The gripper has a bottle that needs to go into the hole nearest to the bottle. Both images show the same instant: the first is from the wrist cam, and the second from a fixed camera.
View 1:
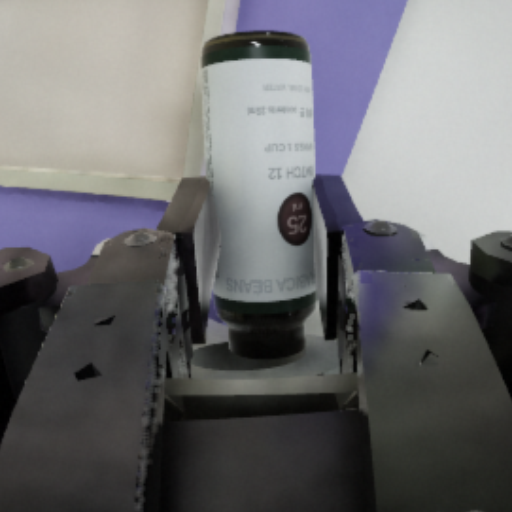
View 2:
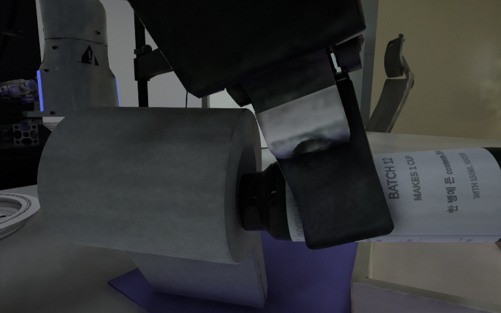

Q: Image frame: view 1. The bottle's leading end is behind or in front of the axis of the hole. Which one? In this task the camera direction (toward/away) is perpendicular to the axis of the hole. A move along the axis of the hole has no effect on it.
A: Behind
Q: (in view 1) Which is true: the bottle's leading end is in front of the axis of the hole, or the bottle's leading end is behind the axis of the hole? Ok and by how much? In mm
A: 3.1 mm behind
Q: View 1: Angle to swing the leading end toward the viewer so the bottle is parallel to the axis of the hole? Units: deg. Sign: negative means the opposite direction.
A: 7
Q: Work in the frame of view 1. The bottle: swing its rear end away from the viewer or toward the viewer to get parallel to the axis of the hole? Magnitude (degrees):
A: 7° away
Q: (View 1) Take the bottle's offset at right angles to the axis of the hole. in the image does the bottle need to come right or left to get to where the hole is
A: left
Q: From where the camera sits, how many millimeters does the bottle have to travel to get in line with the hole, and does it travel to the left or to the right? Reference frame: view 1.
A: 5.2 mm, to the left
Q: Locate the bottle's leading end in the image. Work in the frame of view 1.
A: (267, 345)
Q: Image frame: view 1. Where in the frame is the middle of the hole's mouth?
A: (245, 353)
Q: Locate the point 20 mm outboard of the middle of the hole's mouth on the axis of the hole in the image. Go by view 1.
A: (241, 268)
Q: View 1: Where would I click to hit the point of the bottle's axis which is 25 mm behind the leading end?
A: (263, 240)
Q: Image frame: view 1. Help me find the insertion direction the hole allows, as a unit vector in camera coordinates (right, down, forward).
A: [0.04, 0.99, 0.13]
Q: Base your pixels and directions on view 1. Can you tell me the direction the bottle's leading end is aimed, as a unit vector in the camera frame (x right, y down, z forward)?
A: [0.04, 0.97, 0.25]
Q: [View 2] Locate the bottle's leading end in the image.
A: (247, 201)
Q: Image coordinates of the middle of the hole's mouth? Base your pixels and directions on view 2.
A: (247, 185)
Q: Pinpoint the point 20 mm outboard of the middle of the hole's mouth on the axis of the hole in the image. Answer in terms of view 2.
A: (309, 189)
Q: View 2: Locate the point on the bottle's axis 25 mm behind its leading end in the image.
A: (329, 198)
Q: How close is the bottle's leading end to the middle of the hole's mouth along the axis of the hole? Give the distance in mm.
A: 1.1 mm
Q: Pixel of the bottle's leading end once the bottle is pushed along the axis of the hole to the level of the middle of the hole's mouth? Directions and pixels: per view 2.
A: (243, 200)
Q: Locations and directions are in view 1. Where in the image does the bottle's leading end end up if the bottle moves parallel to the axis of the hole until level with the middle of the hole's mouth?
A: (267, 349)
